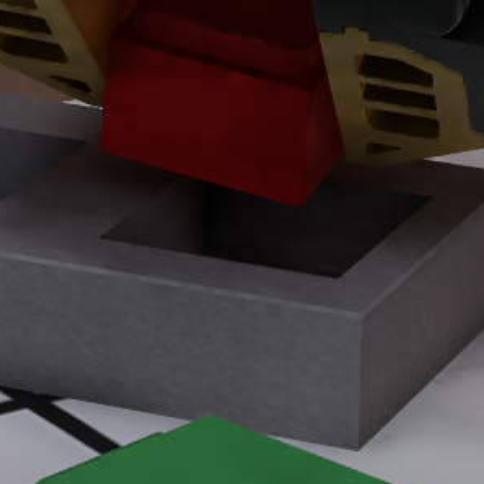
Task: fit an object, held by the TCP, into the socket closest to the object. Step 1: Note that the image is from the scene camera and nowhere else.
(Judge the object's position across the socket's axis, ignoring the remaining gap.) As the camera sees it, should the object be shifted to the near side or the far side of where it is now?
the near side
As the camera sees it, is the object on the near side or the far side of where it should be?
the far side
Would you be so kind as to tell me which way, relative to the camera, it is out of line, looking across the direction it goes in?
Away from the camera
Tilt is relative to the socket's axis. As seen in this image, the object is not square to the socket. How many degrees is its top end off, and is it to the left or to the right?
3 degrees, to the right
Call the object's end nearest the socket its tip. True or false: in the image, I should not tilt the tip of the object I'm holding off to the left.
True
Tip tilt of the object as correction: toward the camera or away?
As correction, the tip should be tilted 13° toward the camera.
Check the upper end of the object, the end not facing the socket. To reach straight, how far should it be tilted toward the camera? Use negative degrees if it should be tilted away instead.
-13°
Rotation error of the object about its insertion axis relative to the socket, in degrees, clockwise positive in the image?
-2
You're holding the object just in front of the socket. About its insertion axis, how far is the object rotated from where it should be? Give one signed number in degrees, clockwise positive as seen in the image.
-2°
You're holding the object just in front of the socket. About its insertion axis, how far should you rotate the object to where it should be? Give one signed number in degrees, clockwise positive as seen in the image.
+2°
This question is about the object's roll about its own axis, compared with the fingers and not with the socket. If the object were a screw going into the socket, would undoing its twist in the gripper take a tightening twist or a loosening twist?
It would take a loosening twist of 8 degrees.
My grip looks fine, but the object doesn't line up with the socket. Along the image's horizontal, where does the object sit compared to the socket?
To the left of it.
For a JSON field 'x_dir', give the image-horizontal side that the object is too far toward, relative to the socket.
left
